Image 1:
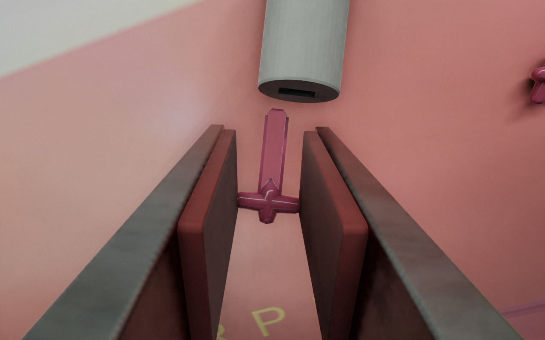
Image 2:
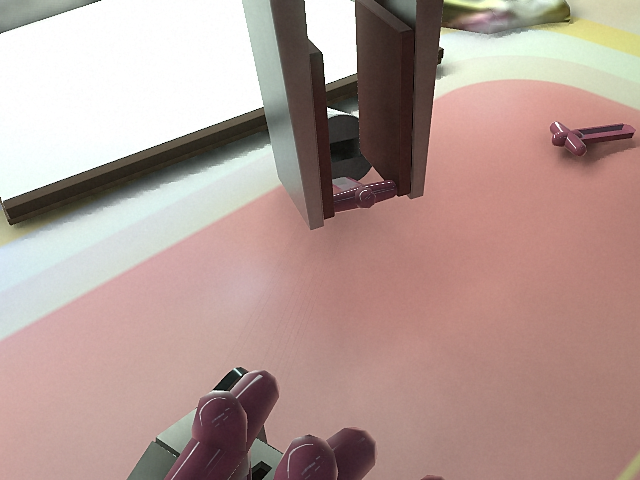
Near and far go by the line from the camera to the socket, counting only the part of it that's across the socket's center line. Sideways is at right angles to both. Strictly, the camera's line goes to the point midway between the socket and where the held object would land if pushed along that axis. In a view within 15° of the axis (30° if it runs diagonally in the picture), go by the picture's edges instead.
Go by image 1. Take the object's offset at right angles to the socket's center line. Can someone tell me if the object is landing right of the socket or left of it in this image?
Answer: It's landing left of it.
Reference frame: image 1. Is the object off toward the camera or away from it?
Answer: away
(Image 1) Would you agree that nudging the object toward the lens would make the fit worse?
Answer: No
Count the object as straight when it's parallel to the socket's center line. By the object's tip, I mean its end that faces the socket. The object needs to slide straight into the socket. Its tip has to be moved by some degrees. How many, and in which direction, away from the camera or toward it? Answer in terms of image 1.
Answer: 2 degrees, toward the camera.
